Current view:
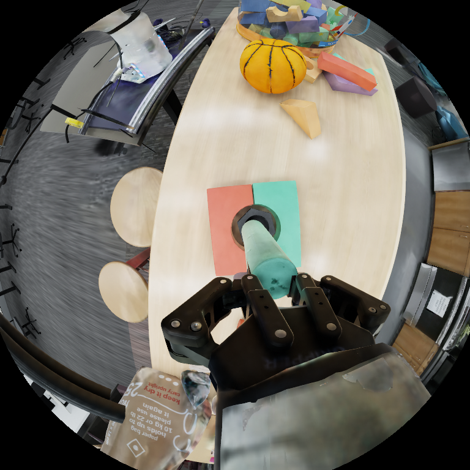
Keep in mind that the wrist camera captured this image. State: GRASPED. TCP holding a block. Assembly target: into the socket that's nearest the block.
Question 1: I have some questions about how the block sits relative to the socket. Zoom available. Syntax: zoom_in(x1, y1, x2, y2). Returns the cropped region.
zoom_in(190, 200, 290, 300)
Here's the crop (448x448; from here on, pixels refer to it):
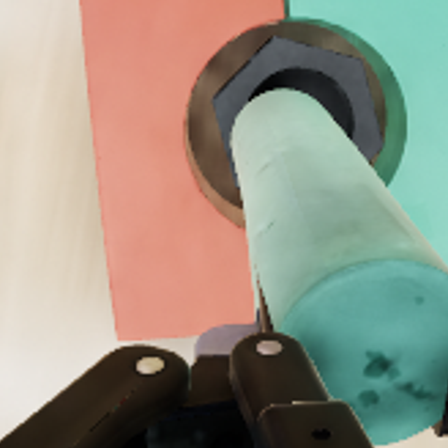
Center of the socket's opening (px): (299,123)
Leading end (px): (282,140)
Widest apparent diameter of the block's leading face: 104 px
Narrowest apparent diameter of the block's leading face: 100 px
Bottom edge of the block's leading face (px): (281,190)
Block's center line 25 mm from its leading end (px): (291,158)
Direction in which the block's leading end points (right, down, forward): [-0.01, -0.26, 0.97]
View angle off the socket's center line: 7 deg
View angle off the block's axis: 15 deg
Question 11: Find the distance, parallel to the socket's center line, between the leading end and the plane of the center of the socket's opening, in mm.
Unclear from nearly end-on: about 0 to 22 mm. A look from the side would settle it.
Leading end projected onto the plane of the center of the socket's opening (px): (280,137)
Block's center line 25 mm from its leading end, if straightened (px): (289,147)
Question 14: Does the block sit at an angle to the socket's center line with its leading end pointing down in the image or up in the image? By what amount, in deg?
9 deg up
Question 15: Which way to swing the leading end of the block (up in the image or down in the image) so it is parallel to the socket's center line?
Down
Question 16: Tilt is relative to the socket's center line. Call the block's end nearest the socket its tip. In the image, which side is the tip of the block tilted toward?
Left
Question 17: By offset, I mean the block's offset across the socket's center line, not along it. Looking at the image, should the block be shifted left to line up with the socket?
No
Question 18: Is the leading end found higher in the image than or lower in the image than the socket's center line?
Lower
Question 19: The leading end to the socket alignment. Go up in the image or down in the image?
Up
